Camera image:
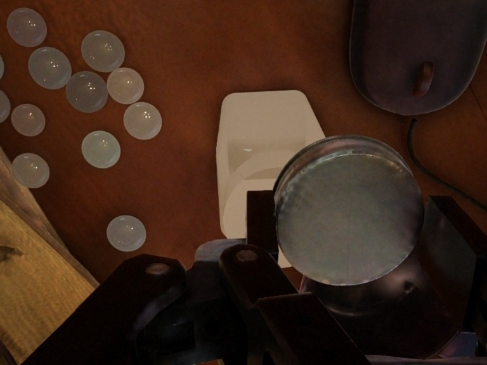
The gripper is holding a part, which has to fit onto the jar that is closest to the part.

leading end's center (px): (342, 204)
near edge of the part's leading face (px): (325, 137)
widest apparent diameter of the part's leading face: 148 px
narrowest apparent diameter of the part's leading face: 131 px
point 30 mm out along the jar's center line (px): (285, 265)
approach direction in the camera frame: [-0.02, -0.39, 0.92]
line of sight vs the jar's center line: 27°
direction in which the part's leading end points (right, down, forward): [-0.02, -0.40, 0.92]
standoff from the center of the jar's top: 20.3 mm
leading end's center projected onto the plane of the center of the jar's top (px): (331, 178)
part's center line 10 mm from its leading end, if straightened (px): (349, 219)

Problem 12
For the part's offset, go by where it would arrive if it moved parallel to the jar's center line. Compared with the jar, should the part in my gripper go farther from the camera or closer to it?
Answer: It should go farther from the camera.
